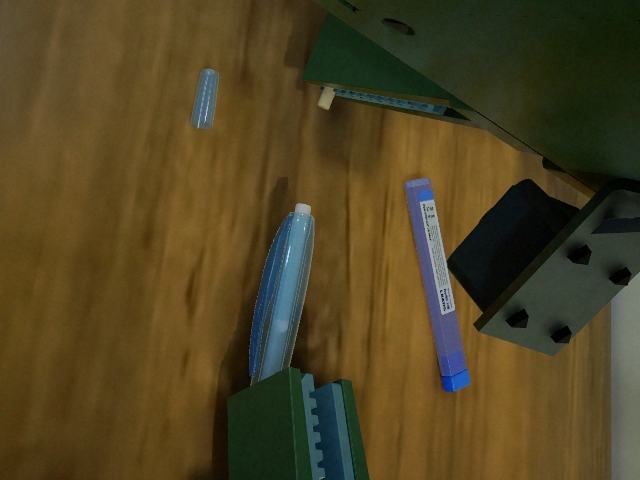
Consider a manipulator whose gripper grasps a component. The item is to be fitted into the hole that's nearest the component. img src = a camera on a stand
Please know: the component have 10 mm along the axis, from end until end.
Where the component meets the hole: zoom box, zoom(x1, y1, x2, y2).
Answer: zoom(200, 60, 400, 260)
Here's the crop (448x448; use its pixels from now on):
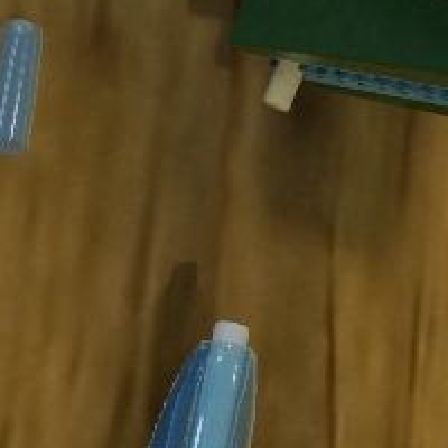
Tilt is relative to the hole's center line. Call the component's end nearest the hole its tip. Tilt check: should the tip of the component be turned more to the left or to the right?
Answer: right
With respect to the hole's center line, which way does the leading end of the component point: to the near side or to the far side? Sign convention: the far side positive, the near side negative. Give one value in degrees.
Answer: 14
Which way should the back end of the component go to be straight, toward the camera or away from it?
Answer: Away from the camera, by 14°.
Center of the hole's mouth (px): [232, 326]
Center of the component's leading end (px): [275, 106]
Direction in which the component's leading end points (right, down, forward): [-0.38, 0.93, 0.03]
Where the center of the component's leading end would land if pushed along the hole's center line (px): [232, 329]
